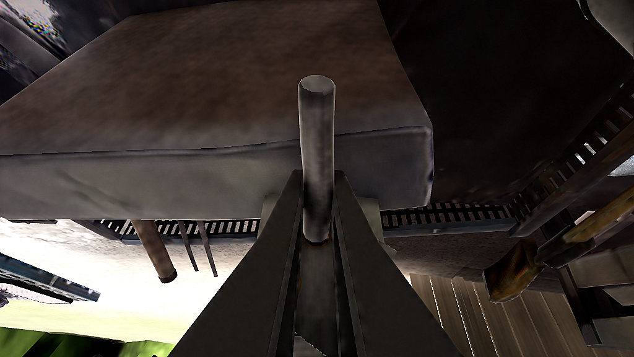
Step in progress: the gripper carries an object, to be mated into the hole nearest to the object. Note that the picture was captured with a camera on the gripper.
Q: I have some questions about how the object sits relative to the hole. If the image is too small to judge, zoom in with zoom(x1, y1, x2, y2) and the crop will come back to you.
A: zoom(270, 180, 370, 280)
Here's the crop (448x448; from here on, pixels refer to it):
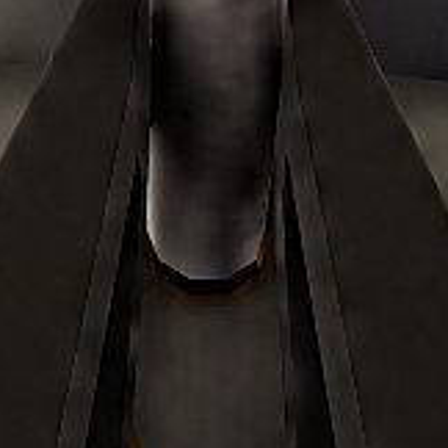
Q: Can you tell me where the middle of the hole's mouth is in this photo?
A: [206, 239]
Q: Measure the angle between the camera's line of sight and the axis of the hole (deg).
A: 15
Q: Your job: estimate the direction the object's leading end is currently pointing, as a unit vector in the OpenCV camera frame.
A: [-0.02, 0.61, 0.80]
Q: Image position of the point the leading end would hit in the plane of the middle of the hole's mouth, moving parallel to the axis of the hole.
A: [205, 244]
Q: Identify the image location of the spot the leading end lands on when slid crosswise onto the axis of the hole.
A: [207, 227]
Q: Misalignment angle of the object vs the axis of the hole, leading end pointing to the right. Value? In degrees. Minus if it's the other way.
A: 0
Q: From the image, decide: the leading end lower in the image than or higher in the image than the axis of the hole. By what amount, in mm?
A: 0.5 mm lower
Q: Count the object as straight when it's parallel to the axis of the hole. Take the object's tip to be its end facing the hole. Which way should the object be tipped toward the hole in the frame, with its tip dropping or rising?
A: rising
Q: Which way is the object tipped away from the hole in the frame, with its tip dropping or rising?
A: dropping
